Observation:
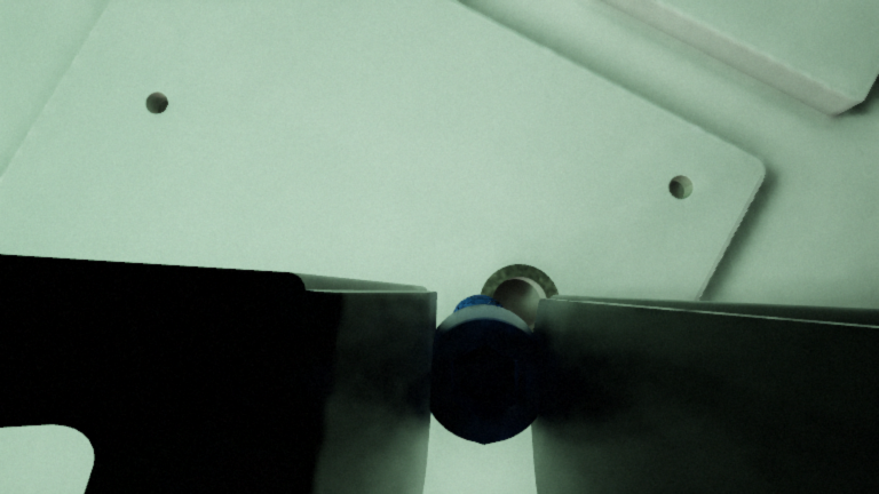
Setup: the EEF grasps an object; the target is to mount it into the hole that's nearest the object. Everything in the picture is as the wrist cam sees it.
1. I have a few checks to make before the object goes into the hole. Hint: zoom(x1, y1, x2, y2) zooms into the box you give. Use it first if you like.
zoom(350, 180, 590, 420)
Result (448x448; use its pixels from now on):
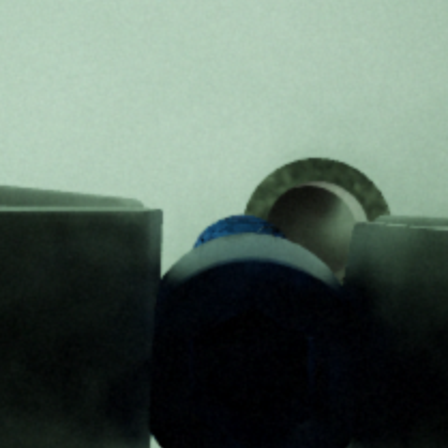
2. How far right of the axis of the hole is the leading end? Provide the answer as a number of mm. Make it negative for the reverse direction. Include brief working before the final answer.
Leading end at [241, 266], hole at [317, 232]
Gap along the axis ≈ 9.2 mm
Pushed straight in, it lands at [240, 263]
Its miss has a component of 76.9 px left
Scale that way ≈ 11.85 px/mm
Offset = 76.9 / 11.85 = 6.5 mm
Answer: -6.5
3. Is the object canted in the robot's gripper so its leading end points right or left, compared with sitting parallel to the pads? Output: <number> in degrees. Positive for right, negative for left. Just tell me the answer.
1
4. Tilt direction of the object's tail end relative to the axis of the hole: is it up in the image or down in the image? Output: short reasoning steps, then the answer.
Leading end at [241, 266]
20 mm back along its center line: [246, 333]
If it were straight, that would be at [245, 275]
The difference has a component of 59.0 px down in the image
At about 16.85 px/mm, that's 59.0 / 16.85 = 3.5 mm
Its tail end leans asin(3.5 / 20) = 10° that way, so its leading end points up in the image
Answer: Down
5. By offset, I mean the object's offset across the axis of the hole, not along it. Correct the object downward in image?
No
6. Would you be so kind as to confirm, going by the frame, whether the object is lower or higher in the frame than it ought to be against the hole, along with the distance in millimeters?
Lower, 2.6 mm
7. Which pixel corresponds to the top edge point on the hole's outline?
[316, 180]
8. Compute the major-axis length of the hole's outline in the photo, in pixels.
106
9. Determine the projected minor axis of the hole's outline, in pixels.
103
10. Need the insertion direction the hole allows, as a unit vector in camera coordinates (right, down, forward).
[0.05, 0.09, 0.99]
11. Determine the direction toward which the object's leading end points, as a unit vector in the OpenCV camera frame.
[0.05, -0.08, 1.00]
